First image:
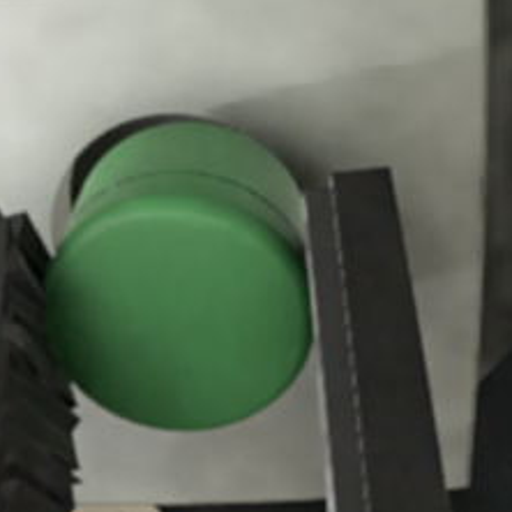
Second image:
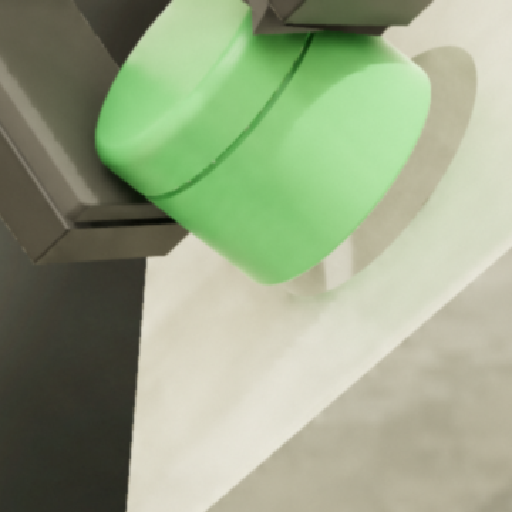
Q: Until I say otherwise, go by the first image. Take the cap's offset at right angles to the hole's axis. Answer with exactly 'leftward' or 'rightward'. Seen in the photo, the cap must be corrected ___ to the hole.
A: leftward

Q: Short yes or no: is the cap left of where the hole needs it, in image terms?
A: No

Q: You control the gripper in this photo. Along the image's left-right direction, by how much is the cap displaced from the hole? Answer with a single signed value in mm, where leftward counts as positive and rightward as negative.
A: -2.4 mm

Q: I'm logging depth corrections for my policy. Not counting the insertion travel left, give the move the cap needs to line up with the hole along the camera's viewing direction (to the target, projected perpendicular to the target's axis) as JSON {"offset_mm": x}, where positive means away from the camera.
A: {"offset_mm": 2.1}

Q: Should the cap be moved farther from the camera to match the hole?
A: Yes

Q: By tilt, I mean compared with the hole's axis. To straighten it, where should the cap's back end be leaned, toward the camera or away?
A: It should be leaned toward the camera.

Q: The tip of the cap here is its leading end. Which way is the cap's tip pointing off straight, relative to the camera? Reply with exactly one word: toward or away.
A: toward
